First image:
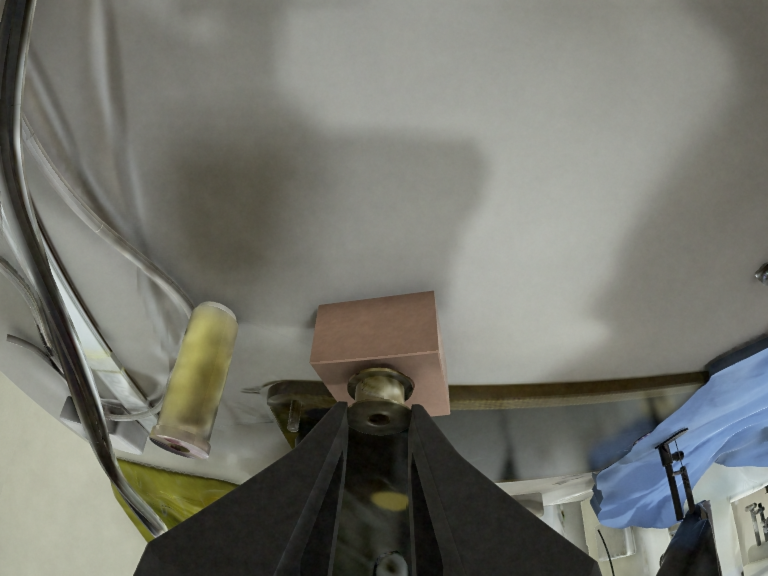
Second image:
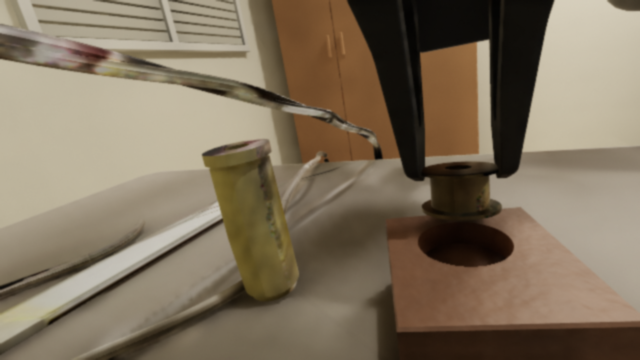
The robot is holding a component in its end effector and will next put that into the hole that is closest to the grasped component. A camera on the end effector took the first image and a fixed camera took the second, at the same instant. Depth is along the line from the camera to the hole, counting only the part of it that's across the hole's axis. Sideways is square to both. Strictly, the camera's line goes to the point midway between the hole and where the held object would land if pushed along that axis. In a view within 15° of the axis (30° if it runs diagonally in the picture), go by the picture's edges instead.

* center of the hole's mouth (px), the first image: (381, 386)
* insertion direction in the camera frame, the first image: [0.02, -0.74, 0.67]
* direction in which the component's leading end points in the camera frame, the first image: [0.02, -0.65, 0.76]
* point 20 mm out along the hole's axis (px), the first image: (379, 441)
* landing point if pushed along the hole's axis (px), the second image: (460, 225)
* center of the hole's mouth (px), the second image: (463, 241)
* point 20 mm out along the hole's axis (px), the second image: (460, 168)
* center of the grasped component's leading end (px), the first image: (380, 387)
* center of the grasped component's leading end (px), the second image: (460, 208)
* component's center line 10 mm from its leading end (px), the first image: (379, 415)
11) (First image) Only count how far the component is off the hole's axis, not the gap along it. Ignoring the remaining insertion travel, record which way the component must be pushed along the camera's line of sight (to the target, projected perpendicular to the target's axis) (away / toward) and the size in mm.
Away, 9.2 mm
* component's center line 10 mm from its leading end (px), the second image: (458, 173)
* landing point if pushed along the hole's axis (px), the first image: (380, 373)
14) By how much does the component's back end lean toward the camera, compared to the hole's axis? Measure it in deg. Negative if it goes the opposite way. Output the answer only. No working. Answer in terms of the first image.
7.3
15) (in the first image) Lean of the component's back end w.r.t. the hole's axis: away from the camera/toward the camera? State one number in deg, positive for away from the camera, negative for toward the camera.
-7.3
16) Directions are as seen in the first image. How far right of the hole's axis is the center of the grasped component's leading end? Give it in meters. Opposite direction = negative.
-0.0004
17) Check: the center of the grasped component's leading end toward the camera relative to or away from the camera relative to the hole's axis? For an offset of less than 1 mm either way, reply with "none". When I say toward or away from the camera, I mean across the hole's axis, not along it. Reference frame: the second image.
away
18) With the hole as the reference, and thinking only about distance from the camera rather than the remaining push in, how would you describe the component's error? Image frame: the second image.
Further from the camera than the target
